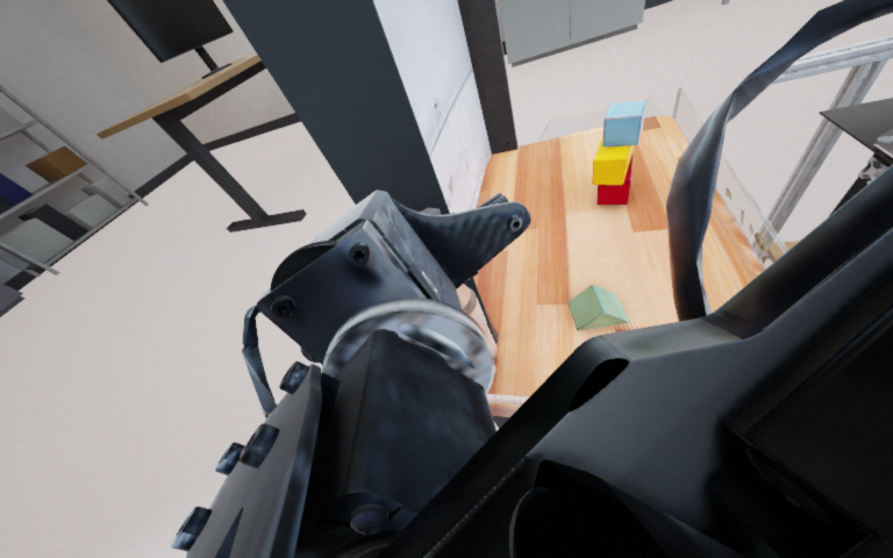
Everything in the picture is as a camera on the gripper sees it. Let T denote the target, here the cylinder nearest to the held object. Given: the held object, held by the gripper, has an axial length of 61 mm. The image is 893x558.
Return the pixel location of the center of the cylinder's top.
(455, 303)

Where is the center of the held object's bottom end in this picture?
(453, 300)

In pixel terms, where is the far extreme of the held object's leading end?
(449, 290)

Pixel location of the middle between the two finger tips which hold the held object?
(410, 239)

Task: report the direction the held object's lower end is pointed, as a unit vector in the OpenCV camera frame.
[0.49, 0.66, 0.57]

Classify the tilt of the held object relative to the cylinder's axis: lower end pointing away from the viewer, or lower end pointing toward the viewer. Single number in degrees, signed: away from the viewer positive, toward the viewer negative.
-10

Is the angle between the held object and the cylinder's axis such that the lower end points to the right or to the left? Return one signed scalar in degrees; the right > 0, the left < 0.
+9

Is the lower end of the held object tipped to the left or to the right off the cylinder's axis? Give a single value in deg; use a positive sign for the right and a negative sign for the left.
+9
